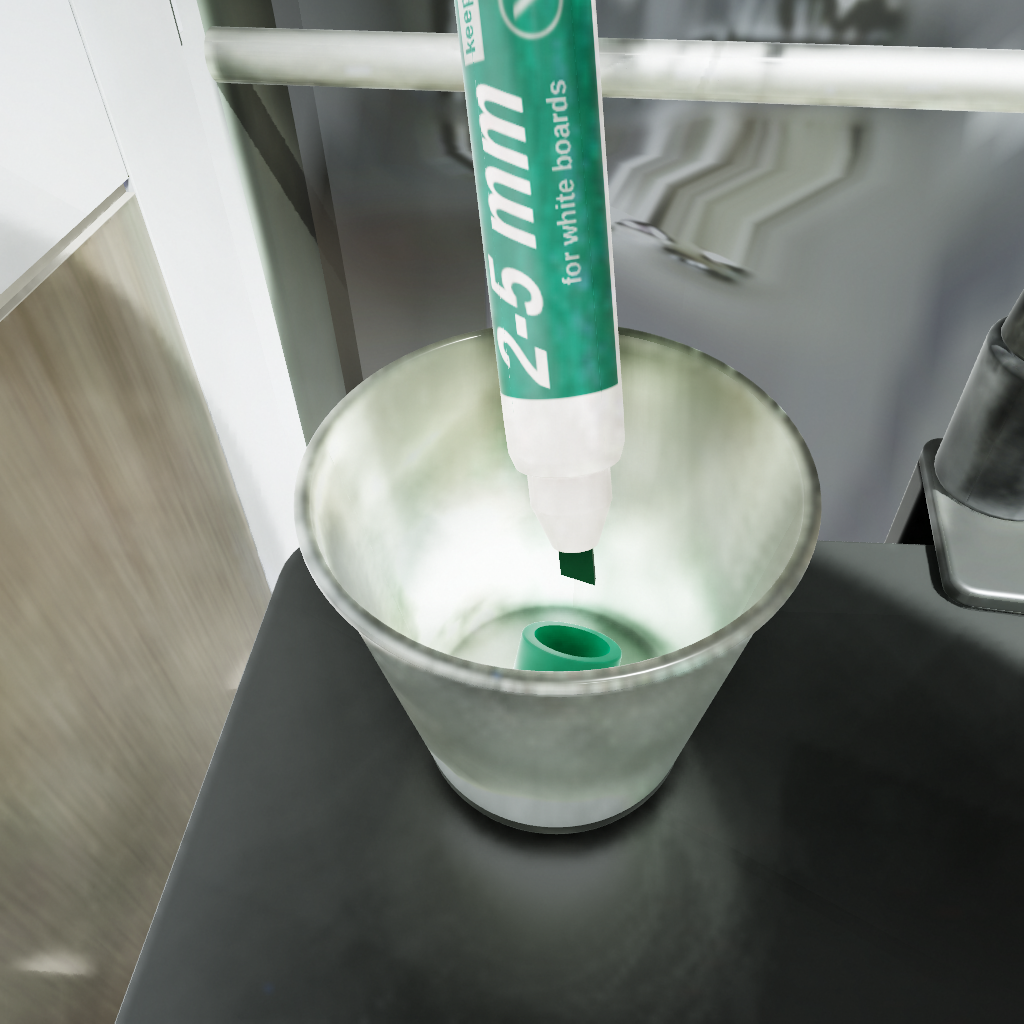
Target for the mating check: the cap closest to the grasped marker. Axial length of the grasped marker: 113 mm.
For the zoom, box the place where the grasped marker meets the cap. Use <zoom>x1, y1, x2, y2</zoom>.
<zoom>390, 310, 820, 740</zoom>
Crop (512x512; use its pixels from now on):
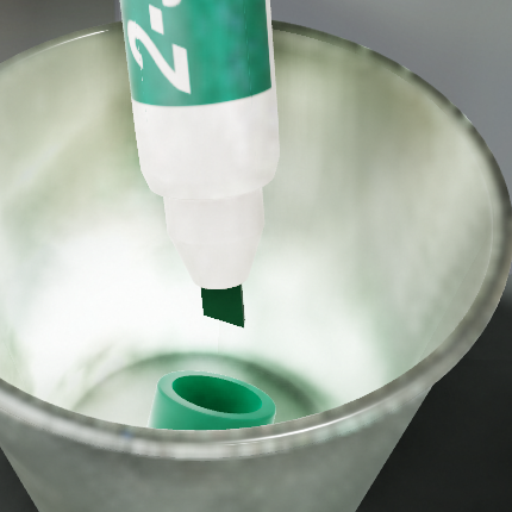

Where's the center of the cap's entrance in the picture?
[217, 393]

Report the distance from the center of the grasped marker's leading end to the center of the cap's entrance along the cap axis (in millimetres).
11.4 mm

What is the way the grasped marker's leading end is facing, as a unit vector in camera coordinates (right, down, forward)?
[0.11, 0.93, 0.36]

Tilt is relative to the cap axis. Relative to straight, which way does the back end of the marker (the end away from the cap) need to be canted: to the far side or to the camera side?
Far side

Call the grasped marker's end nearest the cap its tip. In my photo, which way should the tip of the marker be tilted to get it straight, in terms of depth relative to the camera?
Toward the camera

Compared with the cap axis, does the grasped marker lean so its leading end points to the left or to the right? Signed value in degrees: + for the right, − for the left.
16

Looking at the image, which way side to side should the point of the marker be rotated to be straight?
Left

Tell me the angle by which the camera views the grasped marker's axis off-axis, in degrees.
64°

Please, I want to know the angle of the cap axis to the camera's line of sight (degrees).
69°

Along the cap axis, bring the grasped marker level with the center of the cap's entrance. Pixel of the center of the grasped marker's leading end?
[211, 406]

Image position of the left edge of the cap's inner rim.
[171, 383]

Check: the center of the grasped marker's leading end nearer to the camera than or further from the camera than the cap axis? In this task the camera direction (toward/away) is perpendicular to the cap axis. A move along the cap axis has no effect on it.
Nearer

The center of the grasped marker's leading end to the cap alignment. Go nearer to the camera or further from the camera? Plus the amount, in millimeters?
Further, 4.8 mm
